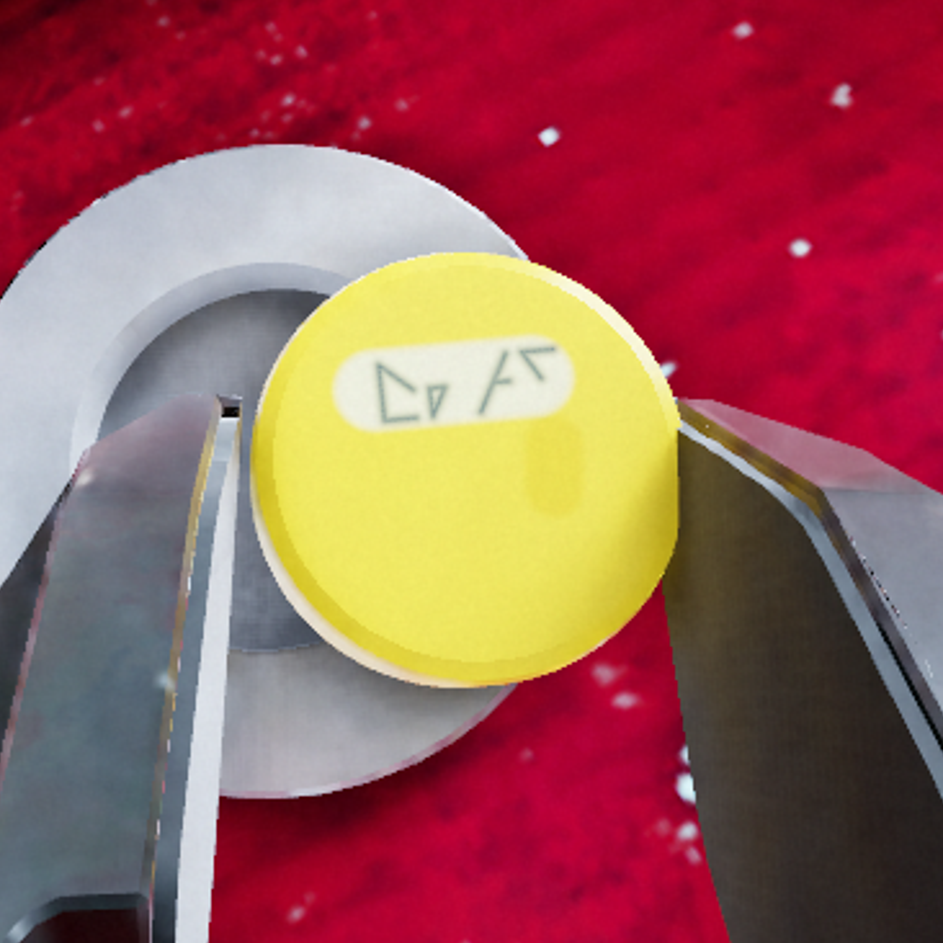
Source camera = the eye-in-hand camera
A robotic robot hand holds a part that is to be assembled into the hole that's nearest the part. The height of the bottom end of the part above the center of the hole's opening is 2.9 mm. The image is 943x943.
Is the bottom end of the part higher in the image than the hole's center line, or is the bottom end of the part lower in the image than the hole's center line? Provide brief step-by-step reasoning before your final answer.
Lower end at (451, 480), hole at (263, 449)
Gap along the axis ≈ 2.9 mm
Pushed straight in, it lands at (451, 487)
Its miss has a component of 41.9 px toward the bottom of the picture
Scale that way ≈ 12.26 px/mm
Offset = 41.9 / 12.26 = 3.4 mm
Final answer: Lower
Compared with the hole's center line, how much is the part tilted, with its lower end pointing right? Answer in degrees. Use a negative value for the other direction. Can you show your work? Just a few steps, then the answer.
Lower end at (451, 480)
10 mm back along its center line: (468, 461)
If it were straight, that would be at (450, 455)
The difference has a component of 17.7 px right
At about 14.25 px/mm, that's 17.7 / 14.25 = 1.2 mm
Its top leans asin(1.2 / 10) = 7° that way, so its lower end points left
Final answer: -7
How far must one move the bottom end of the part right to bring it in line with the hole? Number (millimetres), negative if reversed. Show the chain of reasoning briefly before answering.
Lower end at (451, 480), hole at (263, 449)
Gap along the axis ≈ 2.9 mm
Pushed straight in, it lands at (451, 487)
Its miss has a component of 188.1 px right
Scale that way ≈ 12.42 px/mm
Offset = 188.1 / 12.42 = 15.1 mm
Final answer: -15.1
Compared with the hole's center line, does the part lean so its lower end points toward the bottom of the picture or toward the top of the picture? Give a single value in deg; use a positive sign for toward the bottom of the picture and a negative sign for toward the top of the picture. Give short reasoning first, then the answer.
Lower end at (451, 480)
10 mm back along its center line: (468, 461)
If it were straight, that would be at (450, 455)
The difference has a component of 6.7 px toward the bottom of the picture
At about 13.93 px/mm, that's 6.7 / 13.93 = 0.5 mm
Its top leans asin(0.5 / 10) = 3° that way, so its lower end points toward the top of the picture
Final answer: -3
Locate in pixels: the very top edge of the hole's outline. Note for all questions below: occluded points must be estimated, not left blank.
(263, 262)
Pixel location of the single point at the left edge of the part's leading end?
(250, 481)
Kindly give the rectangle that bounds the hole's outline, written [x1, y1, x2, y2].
[71, 262, 462, 651]
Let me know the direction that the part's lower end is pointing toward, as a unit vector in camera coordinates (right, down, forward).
[0.00, 0.22, 0.97]
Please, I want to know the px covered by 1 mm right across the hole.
12.2
